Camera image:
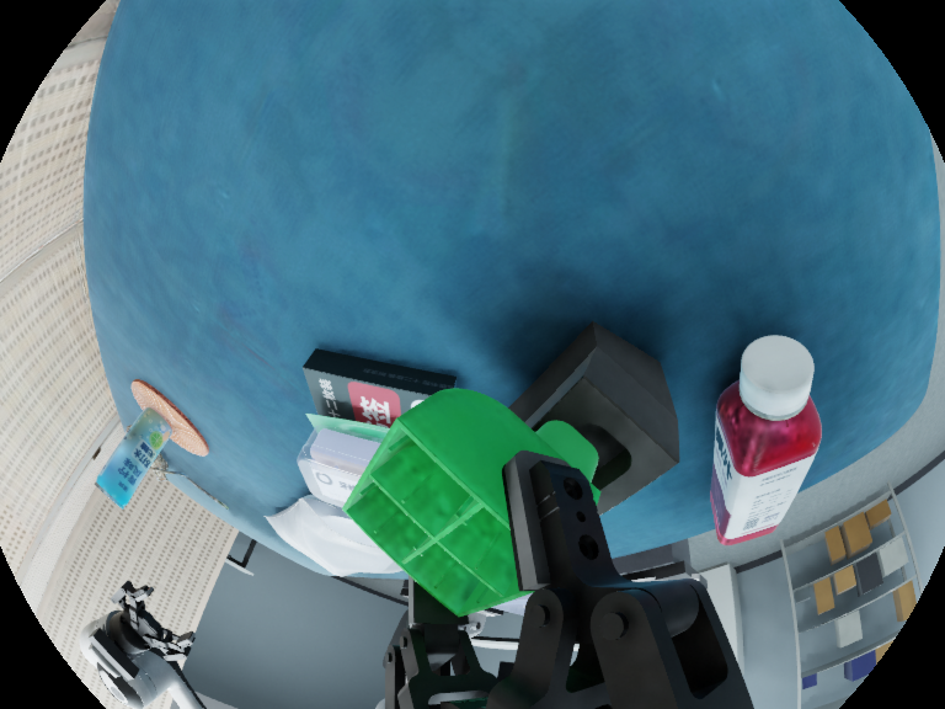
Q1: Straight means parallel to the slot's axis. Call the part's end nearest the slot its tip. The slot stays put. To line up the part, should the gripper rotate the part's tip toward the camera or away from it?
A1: Rotate the tip 3.2° toward the camera.

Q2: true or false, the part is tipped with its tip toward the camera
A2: false

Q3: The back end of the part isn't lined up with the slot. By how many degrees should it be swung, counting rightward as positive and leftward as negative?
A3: +1.6°

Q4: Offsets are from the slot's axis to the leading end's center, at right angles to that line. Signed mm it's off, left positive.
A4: 12.8 mm

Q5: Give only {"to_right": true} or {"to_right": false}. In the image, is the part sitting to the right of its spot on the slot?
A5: {"to_right": false}
